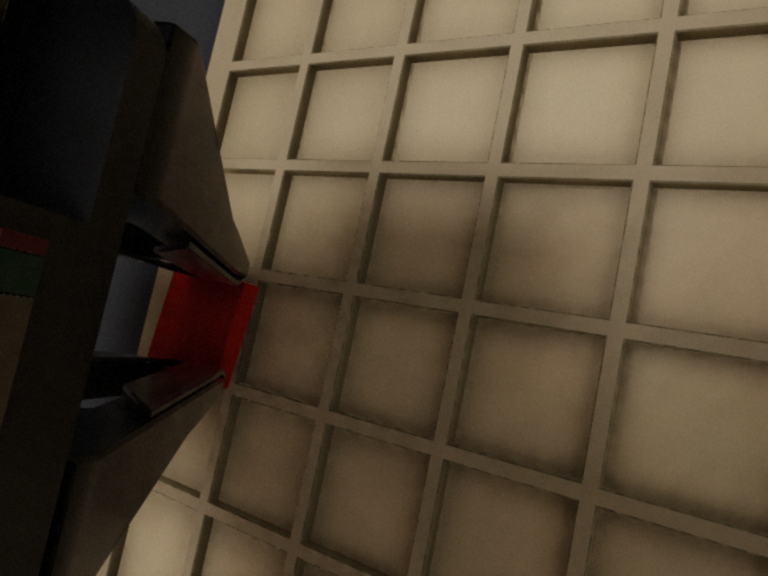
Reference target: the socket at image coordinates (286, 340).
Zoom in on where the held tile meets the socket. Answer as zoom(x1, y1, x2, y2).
zoom(80, 190, 440, 550)
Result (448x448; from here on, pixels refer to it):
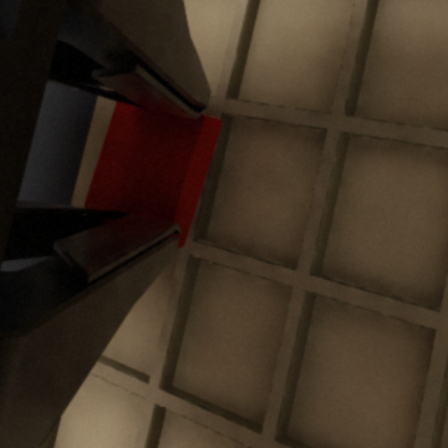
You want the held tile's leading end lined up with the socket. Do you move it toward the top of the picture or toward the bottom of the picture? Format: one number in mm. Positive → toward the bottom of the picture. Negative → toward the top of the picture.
0.4
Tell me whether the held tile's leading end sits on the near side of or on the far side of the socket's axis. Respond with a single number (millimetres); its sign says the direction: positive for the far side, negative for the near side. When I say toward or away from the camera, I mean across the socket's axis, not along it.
16.7
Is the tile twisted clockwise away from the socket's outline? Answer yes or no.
Yes
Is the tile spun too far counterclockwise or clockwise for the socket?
Clockwise
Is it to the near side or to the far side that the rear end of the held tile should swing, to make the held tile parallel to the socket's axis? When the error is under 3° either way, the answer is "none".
none
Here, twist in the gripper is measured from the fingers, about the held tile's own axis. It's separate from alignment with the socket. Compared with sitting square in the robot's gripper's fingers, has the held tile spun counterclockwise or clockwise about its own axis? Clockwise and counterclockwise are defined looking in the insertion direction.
Clockwise
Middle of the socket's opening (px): (257, 187)
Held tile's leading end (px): (161, 167)
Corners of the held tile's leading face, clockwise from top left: (139, 92), (225, 120), (184, 249), (102, 209)
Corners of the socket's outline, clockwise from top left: (222, 112), (326, 129), (296, 270), (193, 240)
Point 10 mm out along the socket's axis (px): (222, 180)
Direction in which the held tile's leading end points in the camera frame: [0.51, 0.18, 0.84]
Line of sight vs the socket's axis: 39.6°
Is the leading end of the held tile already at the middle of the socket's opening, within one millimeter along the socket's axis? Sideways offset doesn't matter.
No
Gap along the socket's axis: 9.7 mm
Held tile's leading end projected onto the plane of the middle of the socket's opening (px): (195, 173)
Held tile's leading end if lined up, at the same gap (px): (224, 180)
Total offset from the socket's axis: 16.7 mm
